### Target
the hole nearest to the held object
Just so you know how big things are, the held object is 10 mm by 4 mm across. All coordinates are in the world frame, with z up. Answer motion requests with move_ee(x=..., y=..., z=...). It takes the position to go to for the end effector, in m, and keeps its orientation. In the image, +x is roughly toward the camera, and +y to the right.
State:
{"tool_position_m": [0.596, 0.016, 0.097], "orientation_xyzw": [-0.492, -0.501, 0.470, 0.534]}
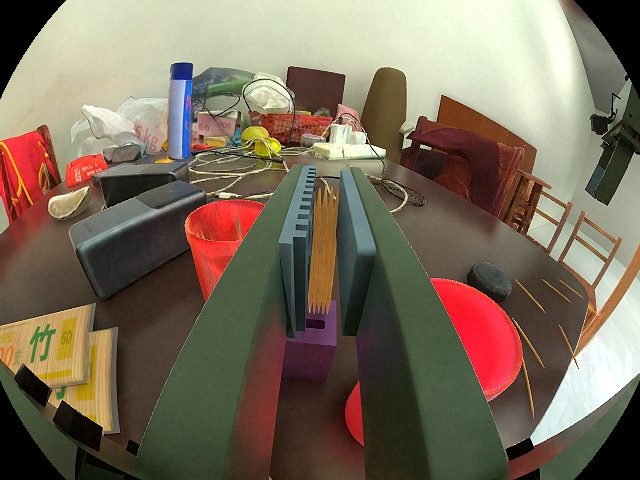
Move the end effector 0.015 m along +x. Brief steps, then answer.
Now at [0.596, 0.016, 0.097]
Move by [0.015, 0.000, 0.000]
x: 0.596 + 0.015 = 0.611
y: 0.016 + 0.000 = 0.016
z: 0.097 + 0.000 = 0.097
So: move_ee(x=0.611, y=0.016, z=0.097)

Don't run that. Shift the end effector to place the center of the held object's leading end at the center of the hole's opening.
move_ee(x=0.600, y=0.014, z=0.094)
